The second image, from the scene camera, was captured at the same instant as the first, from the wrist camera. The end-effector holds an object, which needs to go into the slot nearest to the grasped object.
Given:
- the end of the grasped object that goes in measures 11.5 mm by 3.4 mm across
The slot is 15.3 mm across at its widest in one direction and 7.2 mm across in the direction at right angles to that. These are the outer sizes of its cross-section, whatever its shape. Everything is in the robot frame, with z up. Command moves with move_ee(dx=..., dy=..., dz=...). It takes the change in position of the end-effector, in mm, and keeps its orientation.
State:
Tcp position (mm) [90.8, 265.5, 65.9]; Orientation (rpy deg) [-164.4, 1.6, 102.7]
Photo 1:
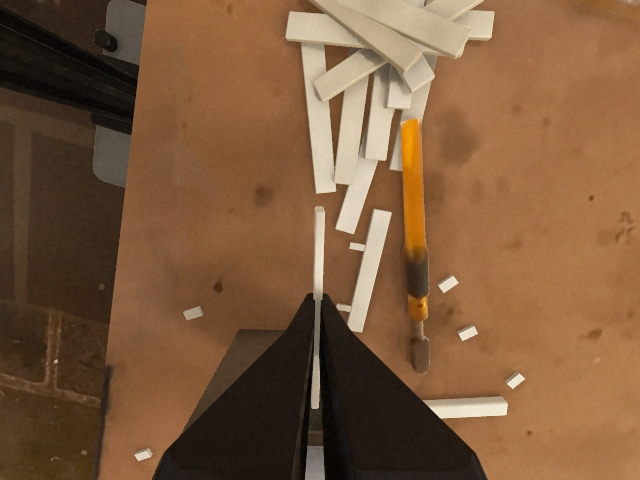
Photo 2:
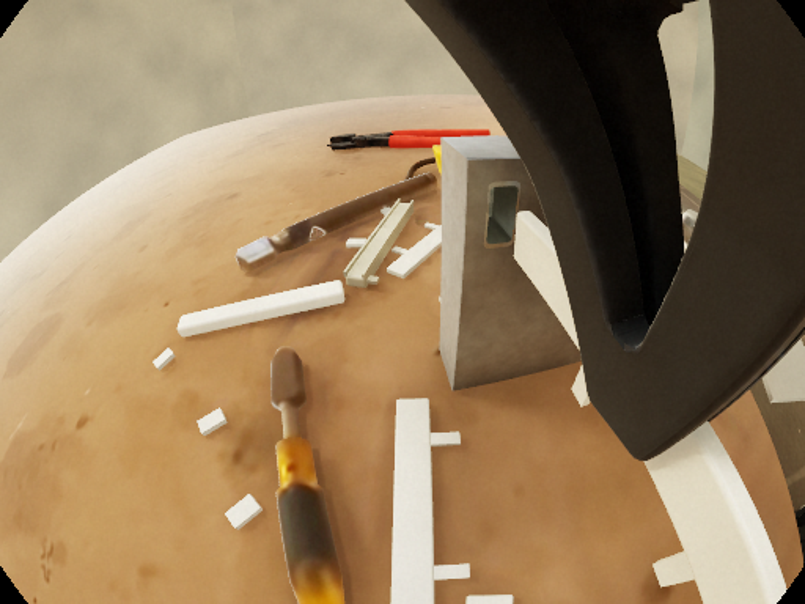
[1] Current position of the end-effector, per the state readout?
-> [90.8, 265.5, 65.9]
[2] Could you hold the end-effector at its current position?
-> move_ee(dx=0.0, dy=0.0, dz=0.0)
